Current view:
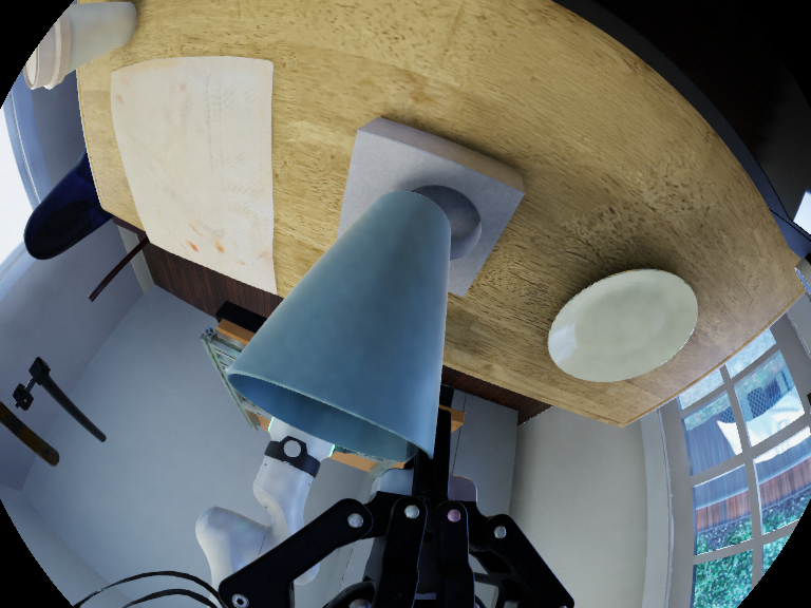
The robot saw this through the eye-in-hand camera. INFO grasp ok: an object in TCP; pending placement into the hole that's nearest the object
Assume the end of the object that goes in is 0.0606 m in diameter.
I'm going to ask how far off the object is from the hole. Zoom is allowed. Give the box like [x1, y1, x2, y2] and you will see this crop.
[220, 30, 630, 440]
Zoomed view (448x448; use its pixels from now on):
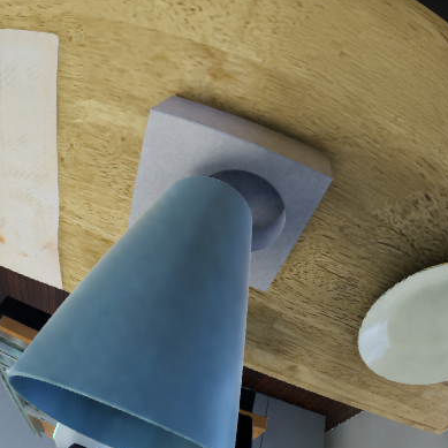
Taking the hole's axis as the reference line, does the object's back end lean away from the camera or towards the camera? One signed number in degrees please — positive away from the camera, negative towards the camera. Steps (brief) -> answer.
If it were straight, the object would be seen about 33° from end-on
It's seen about 41° from end-on
Its back end leans 41 - 33 = 8° away from the camera, so its leading end points towards the camera
Answer: 8
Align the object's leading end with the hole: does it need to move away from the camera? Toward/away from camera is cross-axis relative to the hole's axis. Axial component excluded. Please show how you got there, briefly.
Leading end at (206, 214), hole at (237, 213)
Gap along the axis ≈ 23.5 mm
Pushed straight in, it lands at (215, 195)
Its miss has a component of 9.4 px towards the camera
Scale that way ≈ 1.36 px/mm
Offset = 9.4 / 1.36 = 6.9 mm
Answer: Yes
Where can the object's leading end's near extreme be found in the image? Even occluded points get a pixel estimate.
(219, 178)
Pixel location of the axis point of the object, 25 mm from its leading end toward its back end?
(193, 243)
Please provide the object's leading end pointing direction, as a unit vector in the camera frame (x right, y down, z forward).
[0.27, -0.77, 0.58]
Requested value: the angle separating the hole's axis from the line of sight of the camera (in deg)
31
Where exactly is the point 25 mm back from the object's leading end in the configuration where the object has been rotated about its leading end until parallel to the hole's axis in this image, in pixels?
(195, 238)
